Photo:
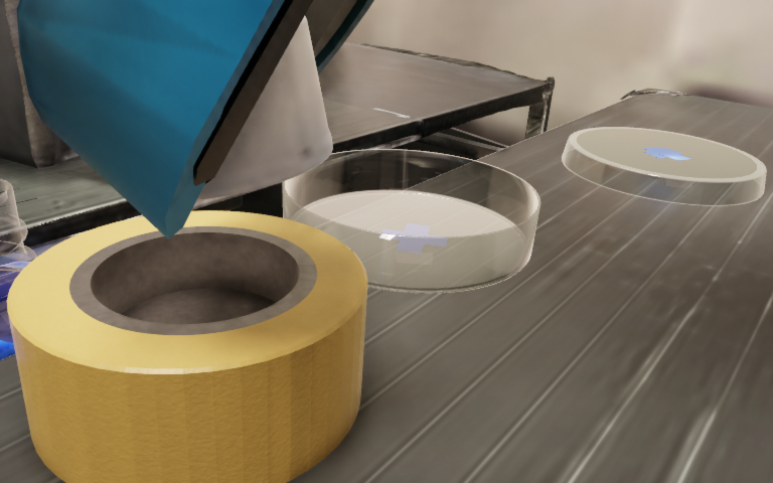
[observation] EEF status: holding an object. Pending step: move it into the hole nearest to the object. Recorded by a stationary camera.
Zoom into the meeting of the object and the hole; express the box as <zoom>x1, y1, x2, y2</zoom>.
<zoom>0, 0, 470, 470</zoom>
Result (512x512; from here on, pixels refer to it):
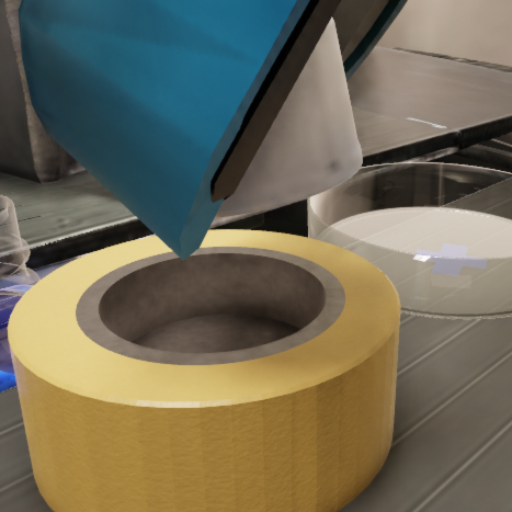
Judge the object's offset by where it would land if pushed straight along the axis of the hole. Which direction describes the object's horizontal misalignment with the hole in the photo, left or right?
Right
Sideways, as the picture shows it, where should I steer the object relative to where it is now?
Further left
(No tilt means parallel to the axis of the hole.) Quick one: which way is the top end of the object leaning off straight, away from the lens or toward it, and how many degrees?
Away from the lens, 3°
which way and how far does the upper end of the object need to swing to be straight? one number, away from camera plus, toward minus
-3°
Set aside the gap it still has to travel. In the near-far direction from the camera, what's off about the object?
It's too near the camera.
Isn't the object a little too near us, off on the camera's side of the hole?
Yes
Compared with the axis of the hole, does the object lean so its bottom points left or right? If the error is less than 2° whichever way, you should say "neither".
Right
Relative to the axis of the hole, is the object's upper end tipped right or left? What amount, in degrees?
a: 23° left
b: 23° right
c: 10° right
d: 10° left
d
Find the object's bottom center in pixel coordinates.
[249, 179]
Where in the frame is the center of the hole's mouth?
[216, 296]
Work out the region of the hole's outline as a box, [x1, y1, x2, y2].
[99, 253, 325, 352]
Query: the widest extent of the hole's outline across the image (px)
227 px
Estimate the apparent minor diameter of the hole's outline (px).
99 px
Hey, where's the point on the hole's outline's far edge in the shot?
[216, 253]
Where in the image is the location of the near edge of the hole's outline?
[216, 352]
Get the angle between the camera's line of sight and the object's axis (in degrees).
75°
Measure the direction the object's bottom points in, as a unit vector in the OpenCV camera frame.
[0.13, 0.91, 0.40]
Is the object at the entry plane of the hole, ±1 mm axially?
No
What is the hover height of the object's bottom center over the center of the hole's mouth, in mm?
26 mm
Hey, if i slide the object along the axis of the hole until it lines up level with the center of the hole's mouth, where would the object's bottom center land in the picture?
[253, 310]
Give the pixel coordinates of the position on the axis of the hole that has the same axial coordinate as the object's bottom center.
[209, 168]
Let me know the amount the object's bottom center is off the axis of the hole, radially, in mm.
10 mm
